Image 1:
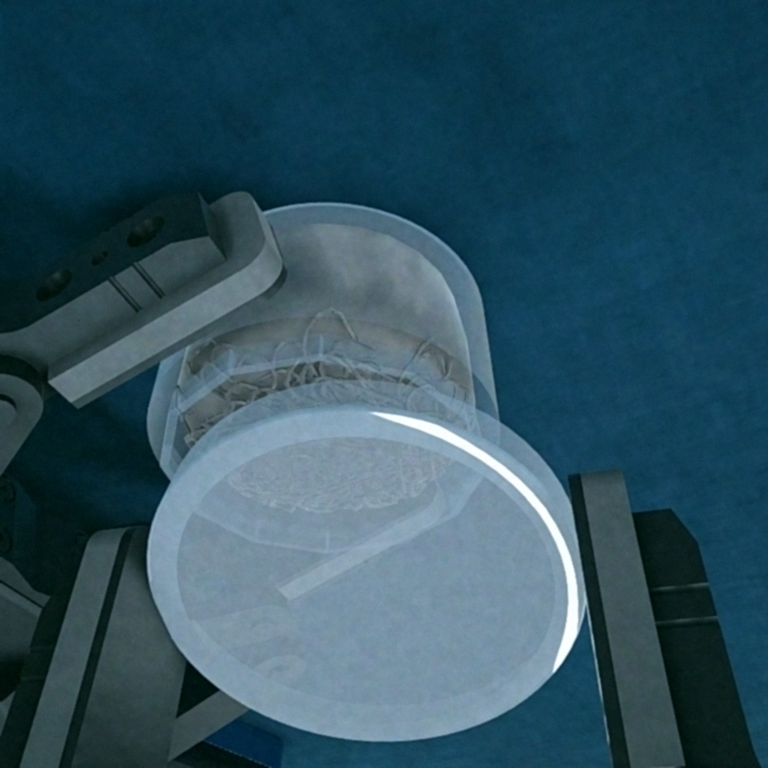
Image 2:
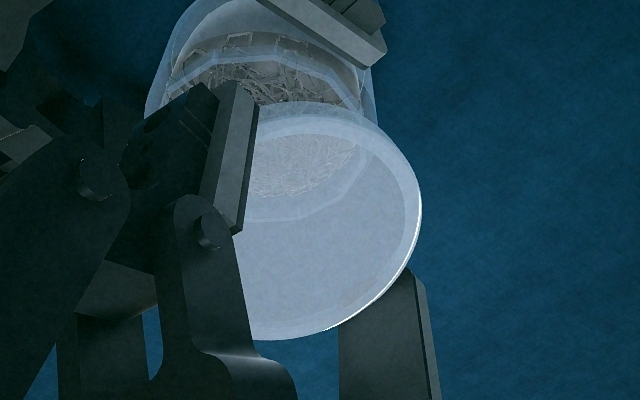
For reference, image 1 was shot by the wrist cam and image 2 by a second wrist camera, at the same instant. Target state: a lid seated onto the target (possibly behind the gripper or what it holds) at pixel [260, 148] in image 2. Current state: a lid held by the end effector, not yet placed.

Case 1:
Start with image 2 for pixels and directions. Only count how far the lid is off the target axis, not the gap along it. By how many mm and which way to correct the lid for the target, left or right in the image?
8.2 mm left

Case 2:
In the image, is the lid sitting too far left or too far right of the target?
Right

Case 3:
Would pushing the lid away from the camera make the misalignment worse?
Yes

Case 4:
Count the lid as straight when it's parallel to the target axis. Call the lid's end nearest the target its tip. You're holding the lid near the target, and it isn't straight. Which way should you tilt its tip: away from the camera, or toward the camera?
toward

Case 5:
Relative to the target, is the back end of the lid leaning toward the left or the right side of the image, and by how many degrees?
Toward the right side, 14 degrees

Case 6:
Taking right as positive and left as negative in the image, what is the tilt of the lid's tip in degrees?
-14°

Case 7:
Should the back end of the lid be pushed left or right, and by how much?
Left, 14°
